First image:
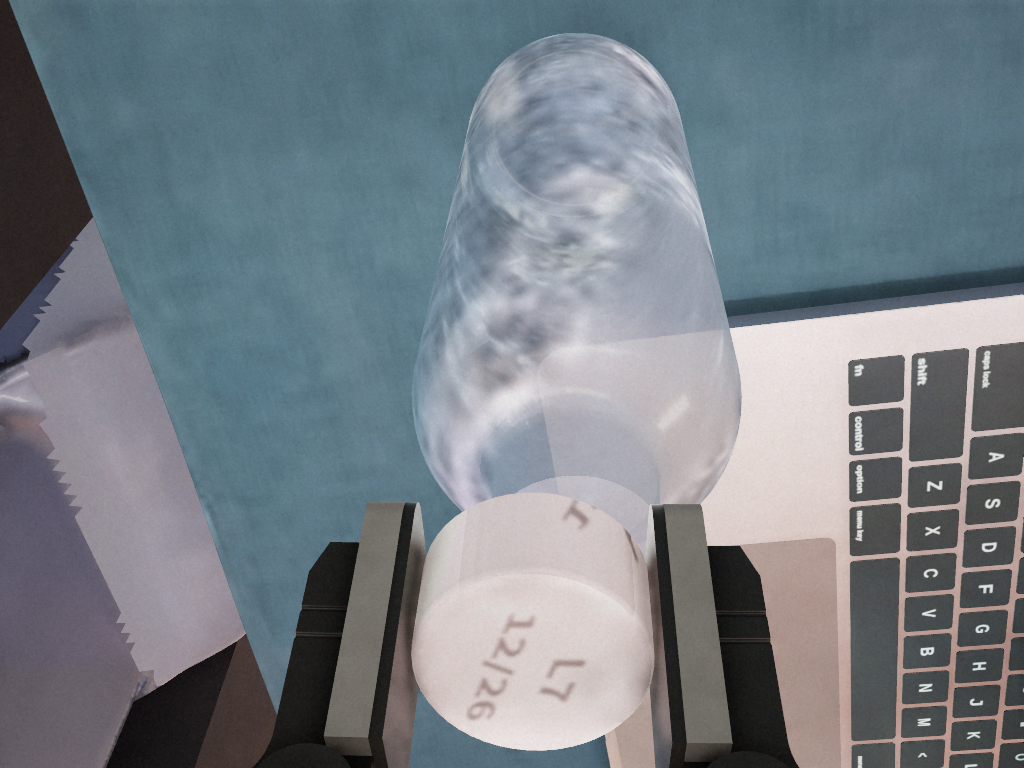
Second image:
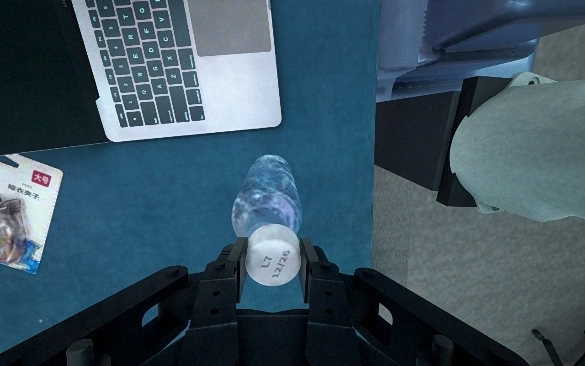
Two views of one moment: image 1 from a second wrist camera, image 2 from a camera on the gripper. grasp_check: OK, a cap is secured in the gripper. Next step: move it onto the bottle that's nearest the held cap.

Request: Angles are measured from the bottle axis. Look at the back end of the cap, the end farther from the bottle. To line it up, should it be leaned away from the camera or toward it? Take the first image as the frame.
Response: Away

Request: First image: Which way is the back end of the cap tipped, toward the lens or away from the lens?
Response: Toward the lens

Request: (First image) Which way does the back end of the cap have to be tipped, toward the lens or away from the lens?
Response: Away from the lens

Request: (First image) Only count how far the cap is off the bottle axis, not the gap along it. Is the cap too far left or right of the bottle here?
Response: left
